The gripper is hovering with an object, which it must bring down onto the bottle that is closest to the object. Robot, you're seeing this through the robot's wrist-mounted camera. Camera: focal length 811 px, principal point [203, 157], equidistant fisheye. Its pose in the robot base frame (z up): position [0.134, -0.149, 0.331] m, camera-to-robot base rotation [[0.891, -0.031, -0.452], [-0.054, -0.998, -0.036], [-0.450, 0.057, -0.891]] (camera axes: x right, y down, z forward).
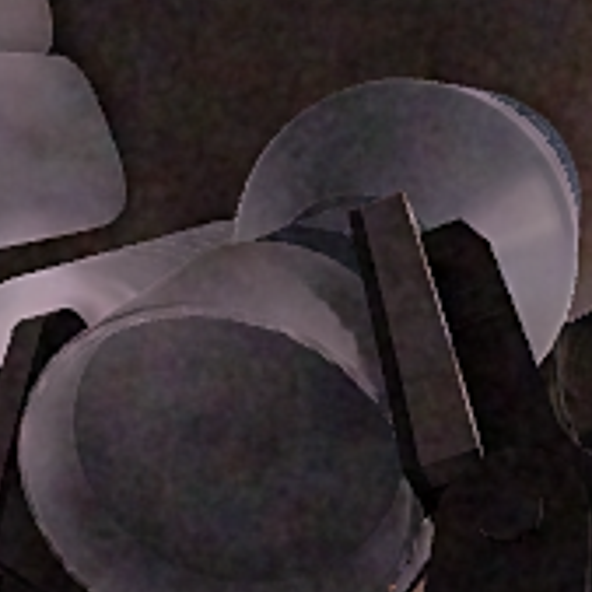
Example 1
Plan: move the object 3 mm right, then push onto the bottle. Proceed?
No. That move goes the wrong way. Tilt the object's rear end 12° left and 5° up in the image, pivoting on its leading end. Move the object 3 mm left. Then guide it straight on.

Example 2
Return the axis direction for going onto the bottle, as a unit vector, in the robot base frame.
[0.00, 0.00, -1.00]

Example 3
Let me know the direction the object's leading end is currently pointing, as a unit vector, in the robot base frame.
[-0.21, 0.10, -0.97]
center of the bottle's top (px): [306, 327]
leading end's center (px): [266, 373]
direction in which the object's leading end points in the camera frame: [0.24, -0.15, 0.96]
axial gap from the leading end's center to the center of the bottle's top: 23 mm
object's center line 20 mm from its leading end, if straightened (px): [199, 423]
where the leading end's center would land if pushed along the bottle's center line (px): [321, 330]
